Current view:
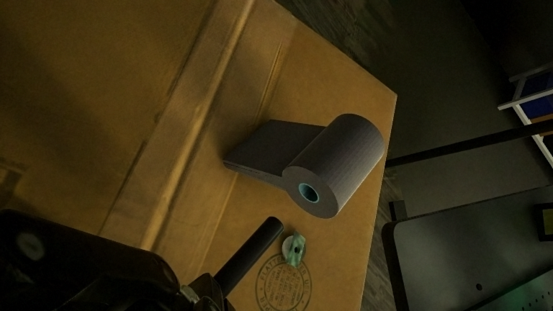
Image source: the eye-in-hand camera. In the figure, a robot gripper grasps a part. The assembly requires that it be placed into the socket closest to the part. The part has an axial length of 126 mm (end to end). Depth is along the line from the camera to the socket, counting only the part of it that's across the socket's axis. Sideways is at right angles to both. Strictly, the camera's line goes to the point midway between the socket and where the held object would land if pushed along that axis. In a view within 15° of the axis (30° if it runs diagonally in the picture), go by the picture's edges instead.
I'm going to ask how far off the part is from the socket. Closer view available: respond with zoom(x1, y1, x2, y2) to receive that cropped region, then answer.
zoom(240, 160, 380, 300)
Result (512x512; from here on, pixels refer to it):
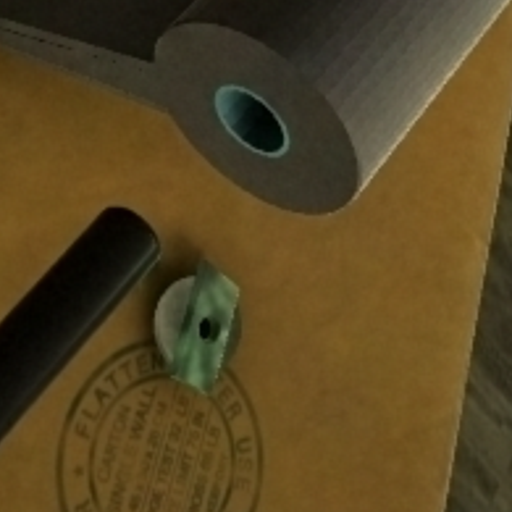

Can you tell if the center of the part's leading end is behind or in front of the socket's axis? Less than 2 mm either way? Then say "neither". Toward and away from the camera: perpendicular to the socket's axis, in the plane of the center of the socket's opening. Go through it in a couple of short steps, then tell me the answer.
Leading end at [137, 227], socket at [251, 121]
Gap along the axis ≈ 28.6 mm
Pushed straight in, it lands at [250, 102]
Its miss has a component of 13.1 px toward the viewer
Scale that way ≈ 3.33 px/mm
Offset = 13.1 / 3.33 = 3.9 mm
So: In front

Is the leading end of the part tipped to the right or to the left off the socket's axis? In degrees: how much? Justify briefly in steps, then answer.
Leading end at [137, 227]
20 mm back along its center line: [47, 329]
If it were straight, that would be at [46, 328]
The difference has a component of 1.4 px to the right
At about 7.47 px/mm, that's 1.4 / 7.47 = 0.2 mm
Its tail end leans asin(0.2 / 20) = 1° that way, so its leading end points to the left
So: Left, 1°

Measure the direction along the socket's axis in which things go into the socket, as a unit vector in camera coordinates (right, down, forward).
[0.62, -0.58, 0.53]
